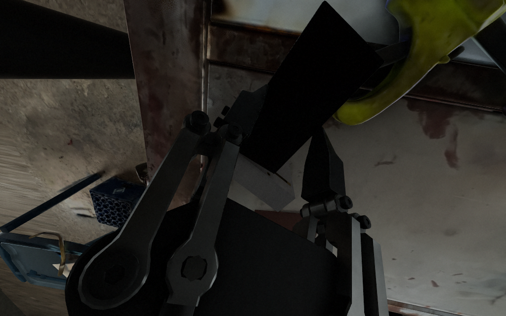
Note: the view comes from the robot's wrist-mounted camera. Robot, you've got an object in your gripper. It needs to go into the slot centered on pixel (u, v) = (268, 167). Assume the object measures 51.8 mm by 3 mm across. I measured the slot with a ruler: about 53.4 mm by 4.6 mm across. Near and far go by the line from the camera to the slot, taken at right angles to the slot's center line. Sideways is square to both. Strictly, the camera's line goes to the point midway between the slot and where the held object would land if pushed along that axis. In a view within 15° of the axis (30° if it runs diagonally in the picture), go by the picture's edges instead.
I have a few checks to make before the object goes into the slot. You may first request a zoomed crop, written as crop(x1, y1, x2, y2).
crop(150, 0, 400, 250)
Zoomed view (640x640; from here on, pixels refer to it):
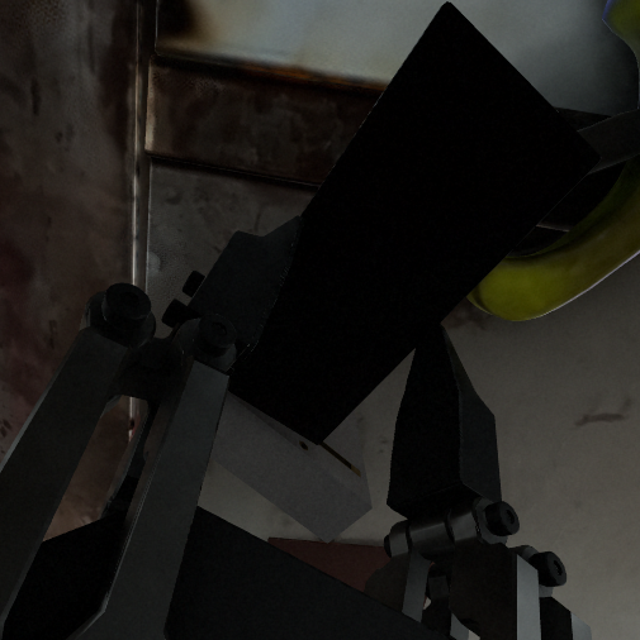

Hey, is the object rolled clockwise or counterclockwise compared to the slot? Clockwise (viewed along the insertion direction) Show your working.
Across its leading end, its midline runs from (196, 370) to (318, 444)
Matched to the slot, that would run from (198, 366) to (318, 448)
So it's rolled about 6° counterclockwise
Final answer: counterclockwise

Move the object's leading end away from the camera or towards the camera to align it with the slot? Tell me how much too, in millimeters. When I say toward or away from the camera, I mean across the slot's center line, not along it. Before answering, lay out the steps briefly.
Leading end at (259, 408), slot at (304, 429)
Gap along the axis ≈ 5.3 mm
Pushed straight in, it lands at (250, 418)
Its miss has a component of 29.6 px towards the camera
Scale that way ≈ 1.04 px/mm
Offset = 29.6 / 1.04 = 28.5 mm
Final answer: away, 28.5 mm

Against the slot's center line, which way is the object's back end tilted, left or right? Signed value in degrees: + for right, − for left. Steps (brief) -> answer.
Leading end at (259, 408)
50 mm back along its center line: (352, 296)
If it were straight, that would be at (361, 300)
The difference has a component of 8.1 px left
At about 3.3 px/mm, that's 8.1 / 3.3 = 2.5 mm
Its back end leans asin(2.5 / 50) = 3° that way, so its leading end points right
Final answer: -3

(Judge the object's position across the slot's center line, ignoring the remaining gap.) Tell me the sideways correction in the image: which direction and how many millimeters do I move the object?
Right, 17.9 mm

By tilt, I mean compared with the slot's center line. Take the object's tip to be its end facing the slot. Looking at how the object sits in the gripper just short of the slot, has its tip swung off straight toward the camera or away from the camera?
Its tip has swung 6° away from the camera.

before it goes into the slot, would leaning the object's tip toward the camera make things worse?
no
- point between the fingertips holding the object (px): (367, 277)
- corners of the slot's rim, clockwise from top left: (255, 388), (350, 463), (351, 469), (254, 392)
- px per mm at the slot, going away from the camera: 0.9
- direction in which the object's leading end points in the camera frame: [-0.55, 0.67, 0.49]
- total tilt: 7 degrees
